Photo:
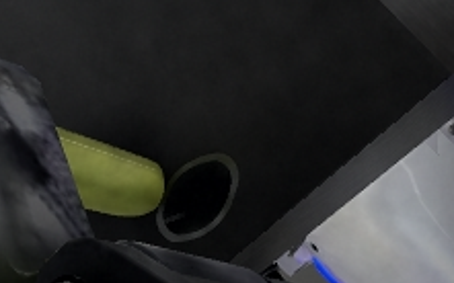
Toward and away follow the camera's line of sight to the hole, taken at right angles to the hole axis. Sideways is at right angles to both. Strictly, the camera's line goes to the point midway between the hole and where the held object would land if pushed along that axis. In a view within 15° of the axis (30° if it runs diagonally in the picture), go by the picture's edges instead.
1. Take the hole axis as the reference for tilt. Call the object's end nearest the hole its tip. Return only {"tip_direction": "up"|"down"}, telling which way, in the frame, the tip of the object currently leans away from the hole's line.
{"tip_direction": "down"}
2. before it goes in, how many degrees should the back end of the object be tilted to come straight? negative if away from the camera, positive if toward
+5°
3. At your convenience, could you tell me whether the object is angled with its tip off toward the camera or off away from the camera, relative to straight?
Toward
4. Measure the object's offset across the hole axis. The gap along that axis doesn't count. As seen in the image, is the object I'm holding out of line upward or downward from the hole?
upward
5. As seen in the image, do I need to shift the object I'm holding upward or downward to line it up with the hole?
downward
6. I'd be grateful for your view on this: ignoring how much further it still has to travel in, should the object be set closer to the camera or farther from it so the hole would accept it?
closer
